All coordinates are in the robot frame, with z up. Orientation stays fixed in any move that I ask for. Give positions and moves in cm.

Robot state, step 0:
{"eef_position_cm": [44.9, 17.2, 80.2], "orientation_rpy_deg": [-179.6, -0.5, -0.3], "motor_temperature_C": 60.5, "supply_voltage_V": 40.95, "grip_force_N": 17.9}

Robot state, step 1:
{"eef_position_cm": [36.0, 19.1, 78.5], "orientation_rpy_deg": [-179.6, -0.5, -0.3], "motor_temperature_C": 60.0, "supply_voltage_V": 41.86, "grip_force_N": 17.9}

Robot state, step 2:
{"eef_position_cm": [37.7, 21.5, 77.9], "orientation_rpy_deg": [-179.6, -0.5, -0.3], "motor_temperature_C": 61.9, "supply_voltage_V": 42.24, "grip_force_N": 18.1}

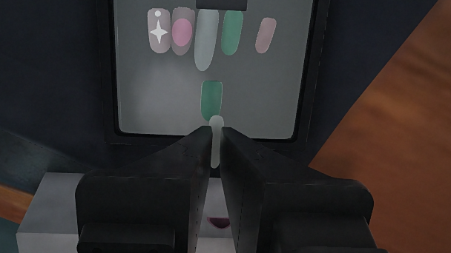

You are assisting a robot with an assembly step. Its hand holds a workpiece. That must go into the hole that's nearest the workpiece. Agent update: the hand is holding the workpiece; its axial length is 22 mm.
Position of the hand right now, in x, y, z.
[37.7, 21.5, 77.9]

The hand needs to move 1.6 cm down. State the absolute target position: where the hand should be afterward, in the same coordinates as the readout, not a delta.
[37.7, 21.5, 76.3]
